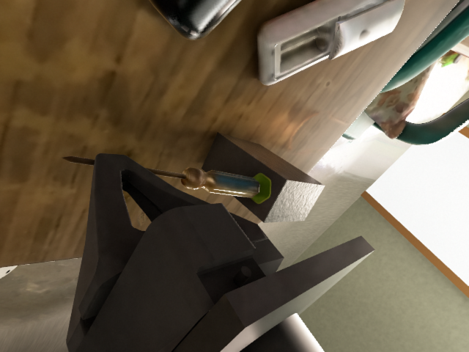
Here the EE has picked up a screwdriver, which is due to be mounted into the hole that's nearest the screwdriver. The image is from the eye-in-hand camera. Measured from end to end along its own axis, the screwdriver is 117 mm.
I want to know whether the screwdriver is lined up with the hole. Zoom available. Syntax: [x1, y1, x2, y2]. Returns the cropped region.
[190, 140, 290, 240]
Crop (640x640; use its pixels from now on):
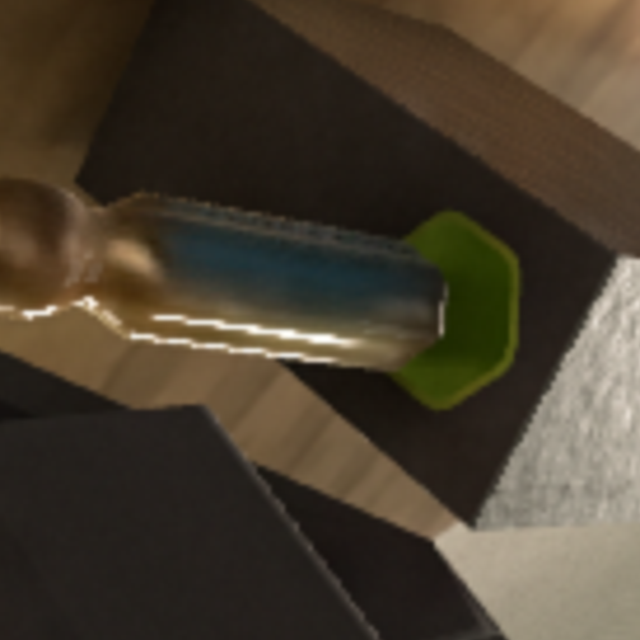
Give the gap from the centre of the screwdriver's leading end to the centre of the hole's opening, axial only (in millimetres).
2 mm
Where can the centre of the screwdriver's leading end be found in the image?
(419, 309)
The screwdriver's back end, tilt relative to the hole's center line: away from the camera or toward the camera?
away
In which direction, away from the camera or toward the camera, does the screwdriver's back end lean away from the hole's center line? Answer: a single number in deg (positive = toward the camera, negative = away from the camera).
-8
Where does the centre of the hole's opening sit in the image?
(444, 309)
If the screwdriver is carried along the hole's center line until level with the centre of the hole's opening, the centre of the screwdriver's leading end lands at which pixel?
(431, 310)
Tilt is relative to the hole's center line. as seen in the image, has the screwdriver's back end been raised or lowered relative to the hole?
it's been raised.
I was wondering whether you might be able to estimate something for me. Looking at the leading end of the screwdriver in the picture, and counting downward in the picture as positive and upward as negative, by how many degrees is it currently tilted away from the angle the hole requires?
+2°
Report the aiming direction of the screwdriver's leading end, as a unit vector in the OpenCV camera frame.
[0.75, 0.14, 0.64]
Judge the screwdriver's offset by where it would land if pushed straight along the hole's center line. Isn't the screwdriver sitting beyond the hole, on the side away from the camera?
Yes
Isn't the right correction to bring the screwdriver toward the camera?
Yes
